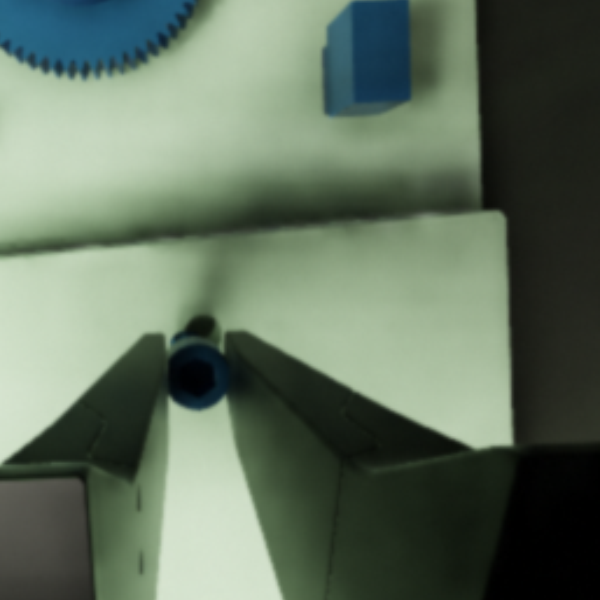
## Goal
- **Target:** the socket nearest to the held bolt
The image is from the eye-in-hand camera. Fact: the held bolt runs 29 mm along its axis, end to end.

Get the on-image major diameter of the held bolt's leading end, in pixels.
35 px
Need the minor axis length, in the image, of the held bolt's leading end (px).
34 px
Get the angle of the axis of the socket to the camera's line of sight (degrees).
13.6 degrees
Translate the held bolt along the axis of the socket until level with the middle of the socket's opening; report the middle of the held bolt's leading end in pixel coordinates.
[186, 345]
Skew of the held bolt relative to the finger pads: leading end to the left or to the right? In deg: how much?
Right, 0.6 degrees
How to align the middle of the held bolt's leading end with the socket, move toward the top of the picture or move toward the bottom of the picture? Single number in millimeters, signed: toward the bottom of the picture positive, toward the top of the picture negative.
-3
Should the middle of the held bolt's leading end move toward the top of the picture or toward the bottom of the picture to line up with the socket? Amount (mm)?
Up, 3 mm
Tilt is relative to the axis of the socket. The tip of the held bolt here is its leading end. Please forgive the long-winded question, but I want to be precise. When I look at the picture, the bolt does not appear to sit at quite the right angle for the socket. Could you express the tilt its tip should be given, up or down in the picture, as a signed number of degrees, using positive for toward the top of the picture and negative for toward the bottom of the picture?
+1.9°
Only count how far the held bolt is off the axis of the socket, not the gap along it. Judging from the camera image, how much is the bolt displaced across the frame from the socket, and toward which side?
4 mm toward the left
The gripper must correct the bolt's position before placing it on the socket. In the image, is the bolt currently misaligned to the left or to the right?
To the left
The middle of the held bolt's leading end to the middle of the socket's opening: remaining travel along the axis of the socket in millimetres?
Can't tell exactly from nearly end-on: roughly 0 to 4 mm. A look from the side would help.
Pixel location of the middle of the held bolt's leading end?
[186, 346]
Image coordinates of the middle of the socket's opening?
[203, 333]
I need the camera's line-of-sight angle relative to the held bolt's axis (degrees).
12.4 degrees
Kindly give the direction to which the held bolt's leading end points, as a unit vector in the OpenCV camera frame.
[-0.03, -0.07, 1.00]
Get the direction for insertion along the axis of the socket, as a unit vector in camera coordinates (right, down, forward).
[-0.03, -0.10, 0.99]
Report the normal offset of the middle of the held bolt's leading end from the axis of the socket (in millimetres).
5 mm
